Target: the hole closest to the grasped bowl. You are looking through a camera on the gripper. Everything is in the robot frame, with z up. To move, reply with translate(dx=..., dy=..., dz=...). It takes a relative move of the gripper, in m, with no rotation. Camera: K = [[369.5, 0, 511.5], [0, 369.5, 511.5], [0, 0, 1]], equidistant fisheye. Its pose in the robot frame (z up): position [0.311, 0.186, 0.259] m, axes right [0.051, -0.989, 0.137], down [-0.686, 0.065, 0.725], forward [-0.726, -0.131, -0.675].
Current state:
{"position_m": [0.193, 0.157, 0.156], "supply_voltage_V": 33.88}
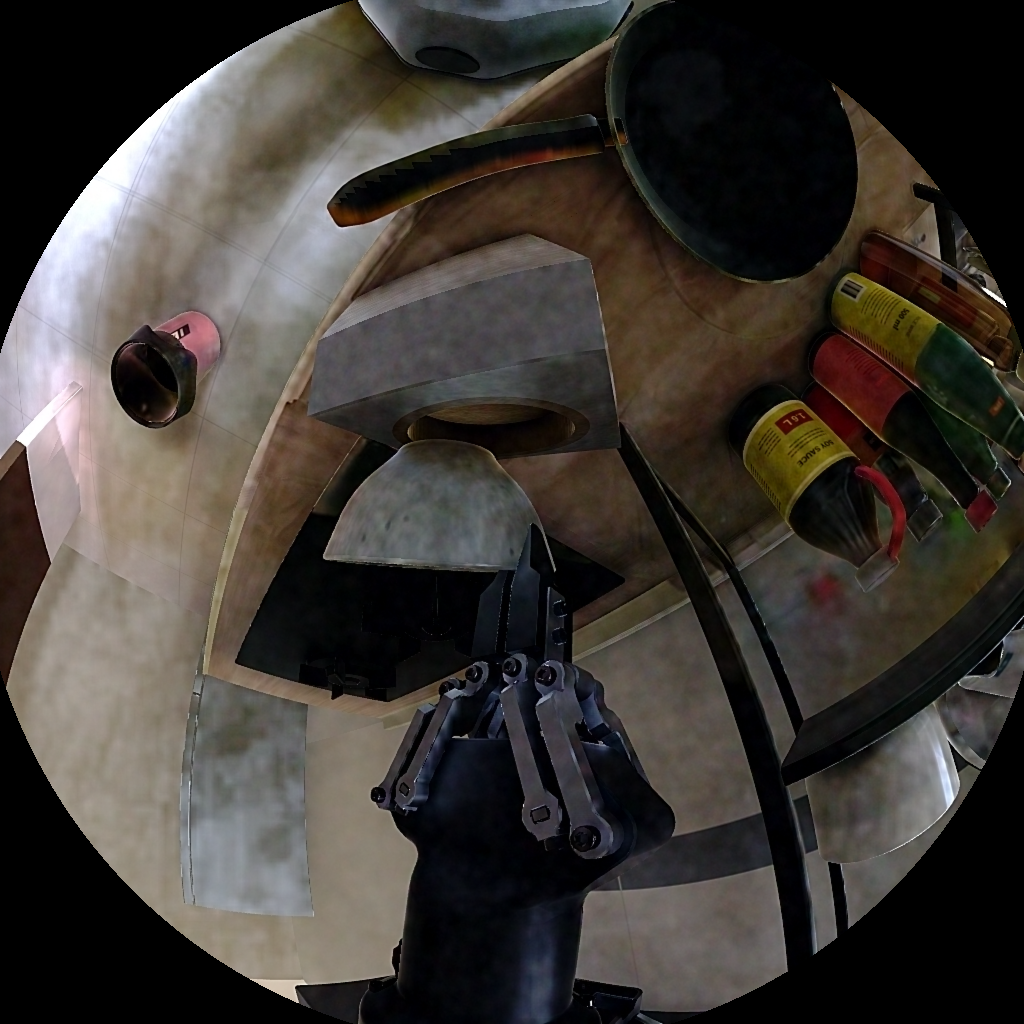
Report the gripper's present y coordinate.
0.157 m

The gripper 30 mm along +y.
translate(dx=0.000, dy=0.030, dz=0.000)
